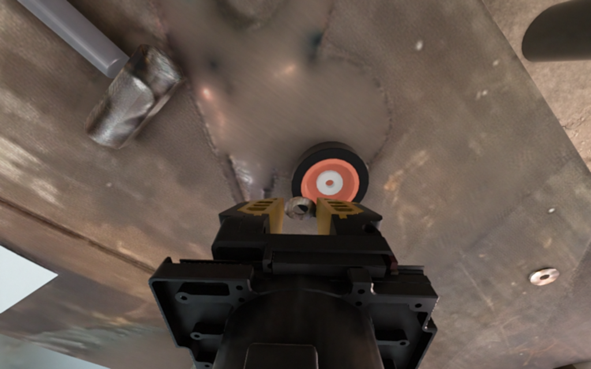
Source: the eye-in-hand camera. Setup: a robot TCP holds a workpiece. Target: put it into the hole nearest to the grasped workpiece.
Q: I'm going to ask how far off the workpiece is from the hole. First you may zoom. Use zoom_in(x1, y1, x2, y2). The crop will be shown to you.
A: zoom_in(250, 90, 410, 250)
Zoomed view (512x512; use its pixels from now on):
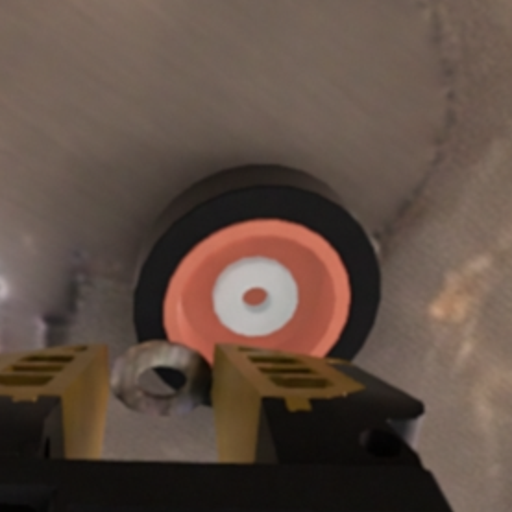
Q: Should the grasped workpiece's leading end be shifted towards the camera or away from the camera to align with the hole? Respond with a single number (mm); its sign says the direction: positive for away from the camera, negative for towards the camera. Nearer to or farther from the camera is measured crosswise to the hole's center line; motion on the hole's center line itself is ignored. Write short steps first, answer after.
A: Leading end at [162, 377], hole at [256, 310]
Gap along the axis ≈ 21.2 mm
Pushed straight in, it lands at [162, 334]
Its miss has a component of 14.0 px away from the camera
Scale that way ≈ 3.09 px/mm
Offset = 14.0 / 3.09 = 4.5 mm
=> -4.5
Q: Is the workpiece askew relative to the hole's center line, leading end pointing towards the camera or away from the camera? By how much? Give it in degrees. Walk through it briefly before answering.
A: Leading end at [162, 377]
10 mm back along its center line: [161, 407]
If it were straight, that would be at [161, 401]
The difference has a component of 7.0 px away from the camera
At about 3.34 px/mm, that's 7.0 / 3.34 = 2.1 mm
Its back end leans asin(2.1 / 10) = 12° that way, so its leading end points towards the camera
=> 12° towards
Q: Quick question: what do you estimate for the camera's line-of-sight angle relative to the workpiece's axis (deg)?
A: 47
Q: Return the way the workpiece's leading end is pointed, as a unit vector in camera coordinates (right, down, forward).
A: [0.03, -0.65, 0.76]
